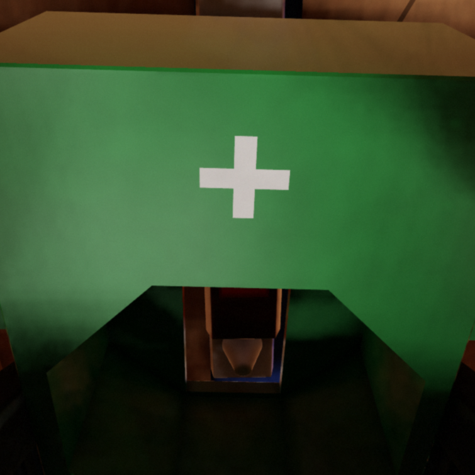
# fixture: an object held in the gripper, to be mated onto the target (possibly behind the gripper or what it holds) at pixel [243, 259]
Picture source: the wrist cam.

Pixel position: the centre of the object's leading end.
(236, 291)

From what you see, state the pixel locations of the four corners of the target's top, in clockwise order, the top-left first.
(202, 160), (286, 160), (278, 340), (208, 341)

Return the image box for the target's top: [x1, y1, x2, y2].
[202, 160, 286, 341]

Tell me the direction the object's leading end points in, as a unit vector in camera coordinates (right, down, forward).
[0.00, -0.51, 0.86]

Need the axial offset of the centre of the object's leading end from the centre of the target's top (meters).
0.0060

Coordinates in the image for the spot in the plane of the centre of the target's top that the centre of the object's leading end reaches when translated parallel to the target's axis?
(235, 275)

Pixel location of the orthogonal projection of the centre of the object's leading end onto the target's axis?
(244, 275)

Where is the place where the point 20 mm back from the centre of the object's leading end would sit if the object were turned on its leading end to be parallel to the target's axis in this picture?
(237, 362)

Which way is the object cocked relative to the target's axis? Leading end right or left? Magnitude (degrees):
1° right

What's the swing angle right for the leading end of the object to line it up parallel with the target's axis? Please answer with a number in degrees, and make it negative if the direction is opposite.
-1

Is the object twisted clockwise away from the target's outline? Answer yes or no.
Yes

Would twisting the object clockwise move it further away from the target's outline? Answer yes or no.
Yes

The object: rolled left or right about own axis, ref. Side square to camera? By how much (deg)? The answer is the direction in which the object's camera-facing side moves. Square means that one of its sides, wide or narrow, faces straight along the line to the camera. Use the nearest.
1° right

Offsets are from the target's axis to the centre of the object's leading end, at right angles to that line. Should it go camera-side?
Yes.

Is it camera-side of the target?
No.

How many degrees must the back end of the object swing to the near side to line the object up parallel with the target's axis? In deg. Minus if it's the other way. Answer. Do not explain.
3

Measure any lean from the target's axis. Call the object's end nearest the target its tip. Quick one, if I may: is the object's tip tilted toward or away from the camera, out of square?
Toward

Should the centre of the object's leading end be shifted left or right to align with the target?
right

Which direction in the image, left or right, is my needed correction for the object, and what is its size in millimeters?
Right, 1.8 mm
